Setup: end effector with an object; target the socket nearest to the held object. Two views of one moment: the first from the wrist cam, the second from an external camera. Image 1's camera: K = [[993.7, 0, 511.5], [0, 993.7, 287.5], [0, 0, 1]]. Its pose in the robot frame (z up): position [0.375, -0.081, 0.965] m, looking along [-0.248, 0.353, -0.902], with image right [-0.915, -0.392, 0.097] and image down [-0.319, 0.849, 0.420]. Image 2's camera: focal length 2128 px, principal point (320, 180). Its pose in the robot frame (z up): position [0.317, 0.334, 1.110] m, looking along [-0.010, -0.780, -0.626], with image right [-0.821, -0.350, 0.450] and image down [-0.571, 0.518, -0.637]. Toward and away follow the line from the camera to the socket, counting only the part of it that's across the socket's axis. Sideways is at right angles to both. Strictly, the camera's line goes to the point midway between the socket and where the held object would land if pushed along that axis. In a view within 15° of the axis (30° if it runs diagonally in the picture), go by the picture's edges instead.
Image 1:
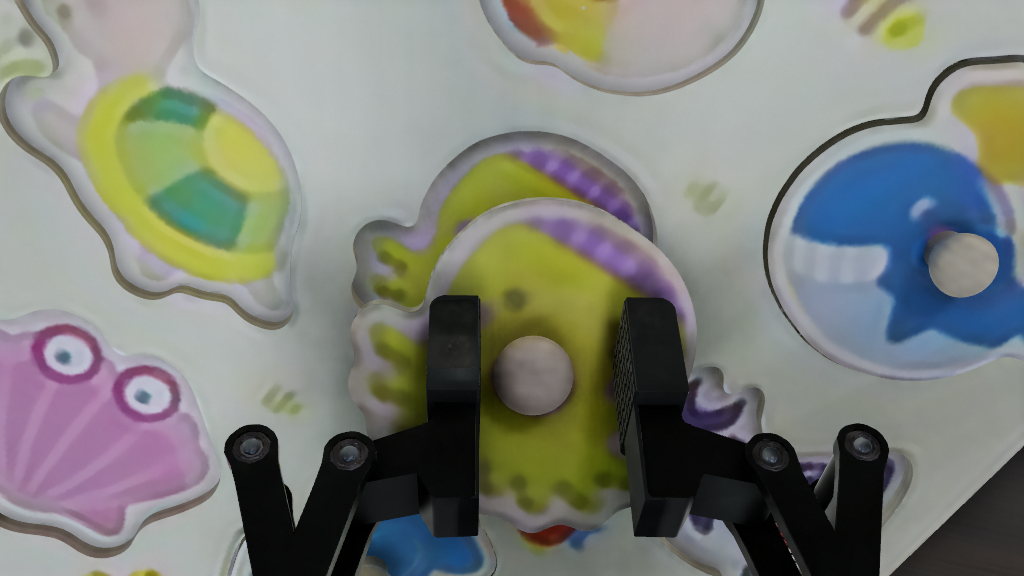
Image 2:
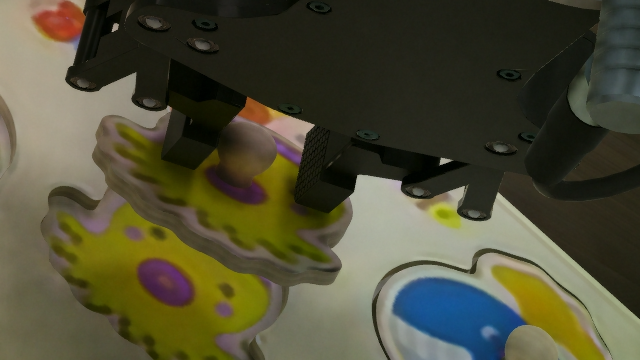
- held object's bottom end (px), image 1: (526, 373)
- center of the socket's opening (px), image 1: (511, 283)
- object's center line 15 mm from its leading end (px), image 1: (533, 400)
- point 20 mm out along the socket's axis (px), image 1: (521, 330)
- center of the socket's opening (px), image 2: (171, 268)
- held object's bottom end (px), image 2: (226, 196)
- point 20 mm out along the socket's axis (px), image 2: (209, 211)
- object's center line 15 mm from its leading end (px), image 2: (253, 139)
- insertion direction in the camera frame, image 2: [-0.45, 0.64, 0.63]
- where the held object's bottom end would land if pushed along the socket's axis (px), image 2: (170, 280)
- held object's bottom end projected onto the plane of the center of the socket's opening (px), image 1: (510, 300)
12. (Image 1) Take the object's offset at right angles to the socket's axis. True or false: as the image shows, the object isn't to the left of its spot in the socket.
False
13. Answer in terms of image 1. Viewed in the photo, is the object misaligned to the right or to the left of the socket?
Left
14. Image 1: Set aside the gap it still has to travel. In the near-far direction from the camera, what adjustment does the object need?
Move it nearer the camera.
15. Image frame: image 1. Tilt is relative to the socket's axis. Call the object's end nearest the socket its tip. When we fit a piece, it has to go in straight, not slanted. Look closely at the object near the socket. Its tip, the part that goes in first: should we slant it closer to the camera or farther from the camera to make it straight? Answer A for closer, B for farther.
A
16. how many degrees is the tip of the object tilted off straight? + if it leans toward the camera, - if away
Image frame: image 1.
-14°
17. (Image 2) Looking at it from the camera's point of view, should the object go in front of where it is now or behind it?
behind
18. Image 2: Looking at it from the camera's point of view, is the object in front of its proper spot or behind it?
front
